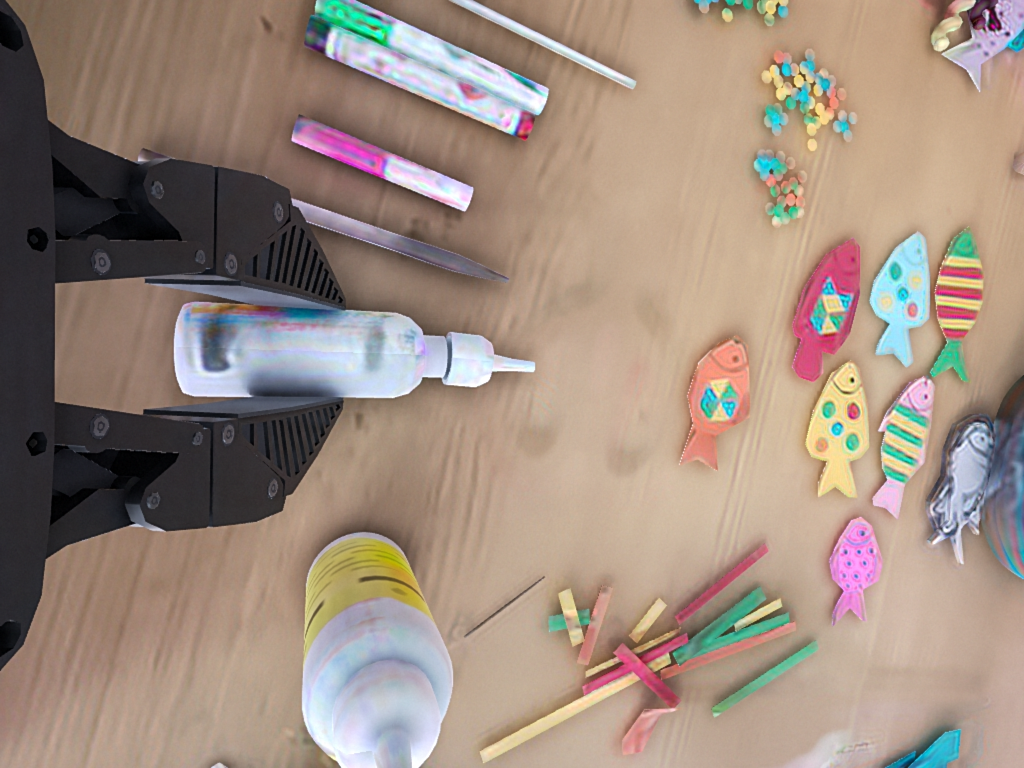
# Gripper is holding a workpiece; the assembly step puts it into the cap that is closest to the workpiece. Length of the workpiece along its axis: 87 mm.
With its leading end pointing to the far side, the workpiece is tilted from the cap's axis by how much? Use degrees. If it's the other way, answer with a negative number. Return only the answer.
1.2
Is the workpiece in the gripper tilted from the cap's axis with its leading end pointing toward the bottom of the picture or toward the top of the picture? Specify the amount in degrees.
Up, 4.1°
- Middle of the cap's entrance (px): (447, 358)
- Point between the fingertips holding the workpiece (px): (306, 352)
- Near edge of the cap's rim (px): (451, 358)
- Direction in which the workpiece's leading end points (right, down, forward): [0.94, 0.01, 0.34]
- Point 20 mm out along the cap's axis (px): (393, 352)
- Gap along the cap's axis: 1.7 mm
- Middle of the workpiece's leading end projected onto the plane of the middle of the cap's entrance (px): (447, 357)
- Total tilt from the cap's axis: 4.2°
